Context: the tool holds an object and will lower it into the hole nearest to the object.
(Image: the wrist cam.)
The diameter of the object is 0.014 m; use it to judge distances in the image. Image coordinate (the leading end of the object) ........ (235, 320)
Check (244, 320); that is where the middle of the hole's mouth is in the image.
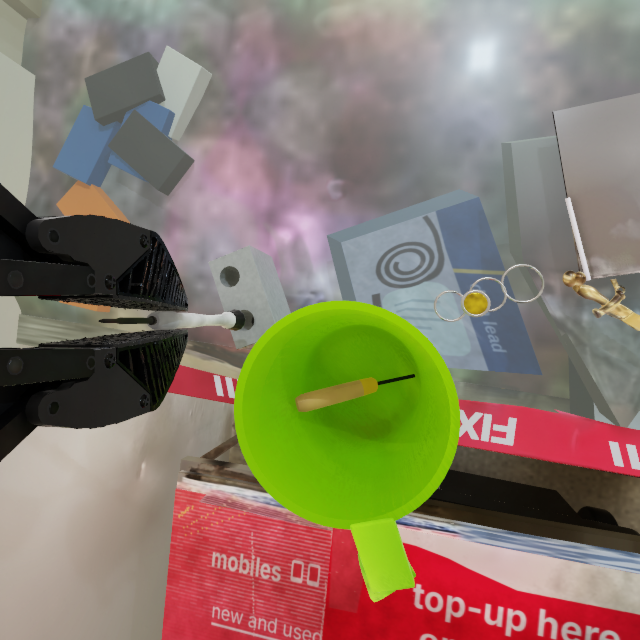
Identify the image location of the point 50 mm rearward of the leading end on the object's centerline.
(200, 320)
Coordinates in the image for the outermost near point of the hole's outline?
(254, 320)
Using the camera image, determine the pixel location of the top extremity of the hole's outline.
(244, 309)
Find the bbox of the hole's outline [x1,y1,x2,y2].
[233, 309, 254, 331]
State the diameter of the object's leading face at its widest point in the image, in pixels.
21 px
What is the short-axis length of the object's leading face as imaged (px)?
20 px
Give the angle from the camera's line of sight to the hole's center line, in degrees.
22.0°
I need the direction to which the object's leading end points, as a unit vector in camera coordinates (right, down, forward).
[0.18, 0.00, 0.98]
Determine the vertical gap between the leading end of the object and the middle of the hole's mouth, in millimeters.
25.6 mm
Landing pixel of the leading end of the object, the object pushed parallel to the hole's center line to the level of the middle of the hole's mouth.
(249, 320)
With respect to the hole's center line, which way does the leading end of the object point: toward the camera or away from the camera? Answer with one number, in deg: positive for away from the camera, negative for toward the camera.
1.0
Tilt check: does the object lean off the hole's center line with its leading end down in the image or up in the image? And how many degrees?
up, 0.9°
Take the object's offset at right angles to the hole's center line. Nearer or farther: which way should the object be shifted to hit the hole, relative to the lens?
Farther
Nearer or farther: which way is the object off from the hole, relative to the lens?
Nearer
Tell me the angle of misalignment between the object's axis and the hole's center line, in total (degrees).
1.4°
